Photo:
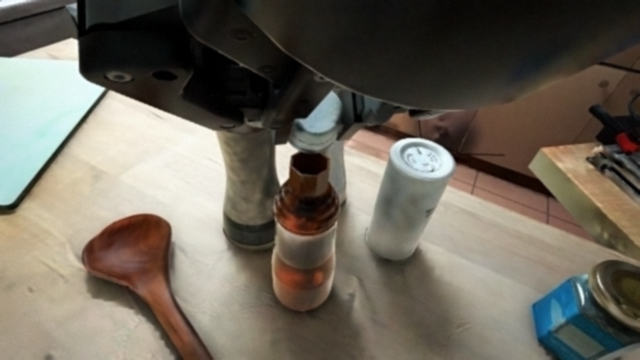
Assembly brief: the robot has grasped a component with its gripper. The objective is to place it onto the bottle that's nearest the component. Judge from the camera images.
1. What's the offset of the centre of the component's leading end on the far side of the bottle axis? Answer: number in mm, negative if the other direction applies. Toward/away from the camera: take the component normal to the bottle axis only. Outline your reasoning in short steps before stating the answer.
Leading end at (310, 128), bottle at (310, 162)
Gap along the axis ≈ 20.6 mm
Pushed straight on, it lands at (308, 157)
Its miss has a component of 5.0 px away from the camera
Scale that way ≈ 1.15 px/mm
Offset = 5.0 / 1.15 = 4.3 mm
Answer: 4.3

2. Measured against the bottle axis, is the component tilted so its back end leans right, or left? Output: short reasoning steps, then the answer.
Leading end at (310, 128)
20 mm back along its center line: (316, 109)
If it were straight, that would be at (312, 95)
The difference has a component of 4.1 px right
At about 2.05 px/mm, that's 4.1 / 2.05 = 2.0 mm
Its back end leans asin(2.0 / 20) = 6° that way, so its leading end points left
Answer: Right

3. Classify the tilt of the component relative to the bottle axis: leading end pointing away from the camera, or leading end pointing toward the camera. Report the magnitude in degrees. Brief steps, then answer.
If it were straight, the component would be seen about 54° from end-on
It's seen about 28° from end-on
Its back end leans 54 - 28 = 26° toward the camera, so its leading end points away from the camera
Answer: Away, 26 degrees
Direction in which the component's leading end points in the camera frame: [-0.16, 0.31, 0.94]
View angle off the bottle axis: 48 degrees
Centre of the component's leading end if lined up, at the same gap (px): (312, 133)
